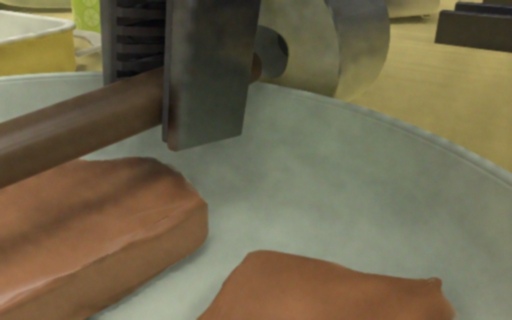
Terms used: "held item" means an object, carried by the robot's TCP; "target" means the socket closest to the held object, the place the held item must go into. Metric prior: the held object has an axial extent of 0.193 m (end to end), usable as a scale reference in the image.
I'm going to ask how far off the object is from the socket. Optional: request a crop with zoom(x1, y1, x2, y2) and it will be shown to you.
zoom(80, 0, 350, 270)
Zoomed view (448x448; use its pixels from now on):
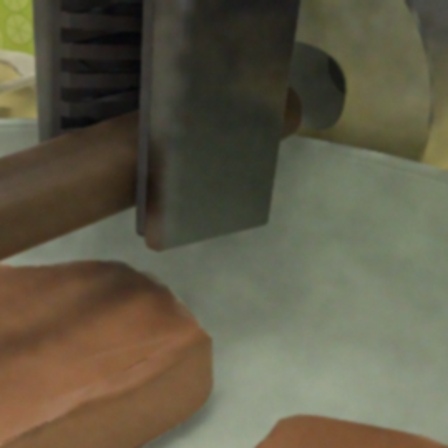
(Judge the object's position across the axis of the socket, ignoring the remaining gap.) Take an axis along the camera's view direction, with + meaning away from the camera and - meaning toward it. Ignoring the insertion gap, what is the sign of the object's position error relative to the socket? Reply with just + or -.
-
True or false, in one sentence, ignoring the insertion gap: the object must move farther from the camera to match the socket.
True, it must move farther from the camera.
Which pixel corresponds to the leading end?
[282, 102]
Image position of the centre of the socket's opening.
[304, 85]
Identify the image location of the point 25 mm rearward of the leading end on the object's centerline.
[181, 139]
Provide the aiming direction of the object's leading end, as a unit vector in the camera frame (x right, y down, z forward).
[0.62, -0.38, 0.69]
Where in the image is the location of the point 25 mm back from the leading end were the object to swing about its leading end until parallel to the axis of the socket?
[181, 138]
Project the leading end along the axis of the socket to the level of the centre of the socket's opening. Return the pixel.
[310, 93]
